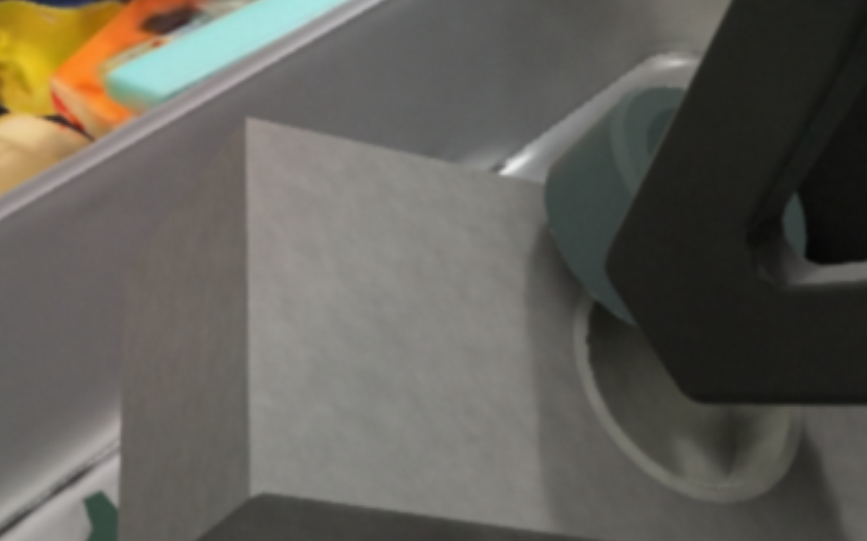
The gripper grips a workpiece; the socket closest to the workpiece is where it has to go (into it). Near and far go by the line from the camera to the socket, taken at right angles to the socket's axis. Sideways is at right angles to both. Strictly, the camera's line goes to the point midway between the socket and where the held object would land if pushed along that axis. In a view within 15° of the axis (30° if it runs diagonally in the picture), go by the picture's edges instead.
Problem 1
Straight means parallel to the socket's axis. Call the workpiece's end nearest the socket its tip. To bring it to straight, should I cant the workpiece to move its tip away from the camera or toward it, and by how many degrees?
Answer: Tip away from the camera, 8.3°

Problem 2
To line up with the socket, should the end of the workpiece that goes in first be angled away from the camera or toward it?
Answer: away

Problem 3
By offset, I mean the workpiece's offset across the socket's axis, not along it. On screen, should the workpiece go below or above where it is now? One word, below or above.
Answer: below

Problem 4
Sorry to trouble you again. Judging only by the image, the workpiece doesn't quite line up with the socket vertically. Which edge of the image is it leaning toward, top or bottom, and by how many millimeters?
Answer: Top, 12 mm

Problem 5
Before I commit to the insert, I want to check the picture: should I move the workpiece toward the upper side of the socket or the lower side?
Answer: Move it toward the lower side in the picture.

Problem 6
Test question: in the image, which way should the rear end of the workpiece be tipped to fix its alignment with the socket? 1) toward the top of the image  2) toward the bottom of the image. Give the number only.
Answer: 2

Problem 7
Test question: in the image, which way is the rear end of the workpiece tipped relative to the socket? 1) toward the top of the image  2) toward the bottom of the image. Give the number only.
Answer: 1

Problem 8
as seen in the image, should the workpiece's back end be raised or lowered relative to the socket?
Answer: it should be lowered.
